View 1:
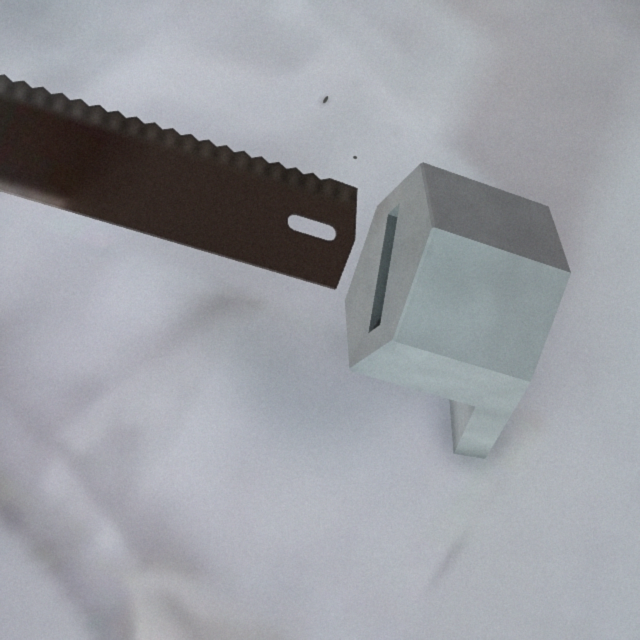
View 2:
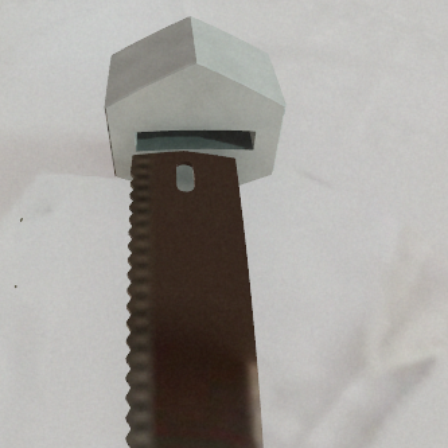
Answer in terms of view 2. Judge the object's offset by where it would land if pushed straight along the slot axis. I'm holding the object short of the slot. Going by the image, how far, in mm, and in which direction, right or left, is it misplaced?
3.1 mm, left
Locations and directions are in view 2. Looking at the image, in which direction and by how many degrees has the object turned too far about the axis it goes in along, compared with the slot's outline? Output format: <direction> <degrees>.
clockwise 4
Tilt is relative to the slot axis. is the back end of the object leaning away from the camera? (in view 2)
yes
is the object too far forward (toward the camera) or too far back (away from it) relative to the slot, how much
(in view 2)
too far forward, 2.2 mm
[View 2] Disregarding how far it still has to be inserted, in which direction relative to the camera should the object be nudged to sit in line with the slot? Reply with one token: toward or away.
away
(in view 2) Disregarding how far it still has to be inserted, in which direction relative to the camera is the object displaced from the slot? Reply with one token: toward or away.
toward
